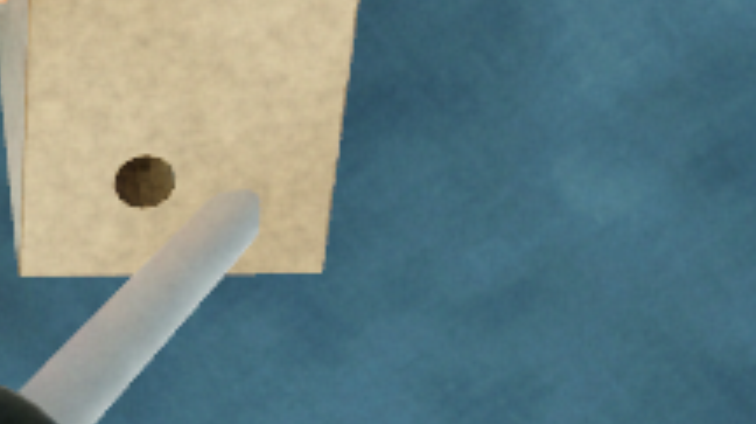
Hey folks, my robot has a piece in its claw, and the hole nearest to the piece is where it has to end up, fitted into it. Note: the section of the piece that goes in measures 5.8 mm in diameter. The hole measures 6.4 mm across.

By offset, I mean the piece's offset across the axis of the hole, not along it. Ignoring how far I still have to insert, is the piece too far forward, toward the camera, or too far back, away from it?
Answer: It's too far forward.

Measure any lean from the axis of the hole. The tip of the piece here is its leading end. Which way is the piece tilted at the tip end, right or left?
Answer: Right

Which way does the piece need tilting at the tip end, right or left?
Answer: Left

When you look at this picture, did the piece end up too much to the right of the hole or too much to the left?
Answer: right

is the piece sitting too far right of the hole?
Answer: yes

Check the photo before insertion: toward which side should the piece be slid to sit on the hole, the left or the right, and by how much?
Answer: The left, 9.6 mm

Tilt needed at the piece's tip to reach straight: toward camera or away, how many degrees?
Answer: Toward, 22°

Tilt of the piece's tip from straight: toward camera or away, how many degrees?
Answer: Away, 22°
